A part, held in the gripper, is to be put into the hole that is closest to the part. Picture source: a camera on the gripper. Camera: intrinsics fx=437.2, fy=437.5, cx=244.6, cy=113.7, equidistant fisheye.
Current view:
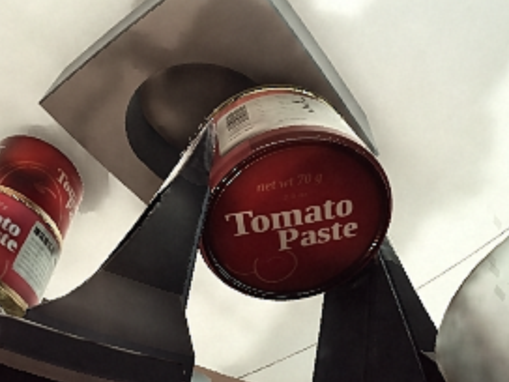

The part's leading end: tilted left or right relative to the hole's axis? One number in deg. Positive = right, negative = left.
-7
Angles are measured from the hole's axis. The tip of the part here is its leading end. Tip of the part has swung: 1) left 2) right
1
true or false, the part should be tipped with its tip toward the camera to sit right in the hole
true
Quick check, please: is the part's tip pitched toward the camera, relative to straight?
No
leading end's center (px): [273, 163]
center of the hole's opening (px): [202, 134]
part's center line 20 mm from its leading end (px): [285, 192]
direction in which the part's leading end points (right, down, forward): [-0.11, -0.33, 0.94]
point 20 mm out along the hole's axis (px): [195, 172]
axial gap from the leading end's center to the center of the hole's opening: 9.8 mm
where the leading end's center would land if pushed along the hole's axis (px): [273, 145]
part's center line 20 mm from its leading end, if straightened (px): [274, 206]
